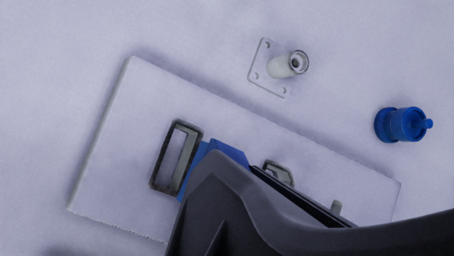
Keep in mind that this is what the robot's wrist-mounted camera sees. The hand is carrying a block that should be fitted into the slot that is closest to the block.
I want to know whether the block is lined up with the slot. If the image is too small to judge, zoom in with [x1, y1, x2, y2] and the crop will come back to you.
[70, 66, 260, 256]
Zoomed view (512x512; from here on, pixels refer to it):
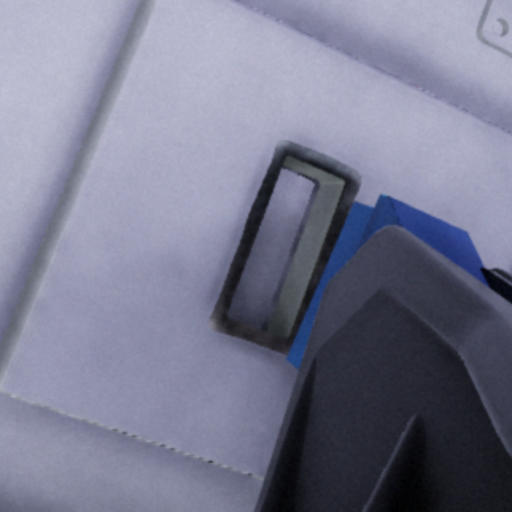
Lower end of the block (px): (346, 291)
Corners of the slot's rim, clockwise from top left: (286, 152), (348, 180), (290, 341), (225, 317)
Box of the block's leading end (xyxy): [285, 200, 406, 381]
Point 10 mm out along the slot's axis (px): (320, 249)
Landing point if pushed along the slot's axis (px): (294, 284)
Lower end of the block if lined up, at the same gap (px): (340, 250)

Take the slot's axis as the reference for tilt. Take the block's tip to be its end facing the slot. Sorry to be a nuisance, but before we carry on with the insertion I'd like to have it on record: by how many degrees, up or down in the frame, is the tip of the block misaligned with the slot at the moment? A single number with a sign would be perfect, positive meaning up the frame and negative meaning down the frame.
+7°

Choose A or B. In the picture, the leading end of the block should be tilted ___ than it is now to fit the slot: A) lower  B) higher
A

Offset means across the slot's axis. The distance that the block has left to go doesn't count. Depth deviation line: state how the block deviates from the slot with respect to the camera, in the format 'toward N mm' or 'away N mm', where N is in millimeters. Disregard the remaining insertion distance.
away 1.2 mm

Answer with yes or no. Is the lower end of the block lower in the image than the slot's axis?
Yes

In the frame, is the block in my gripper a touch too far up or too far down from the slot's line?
down

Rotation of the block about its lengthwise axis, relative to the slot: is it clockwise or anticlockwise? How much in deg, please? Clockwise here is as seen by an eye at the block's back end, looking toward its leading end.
Clockwise, 1°
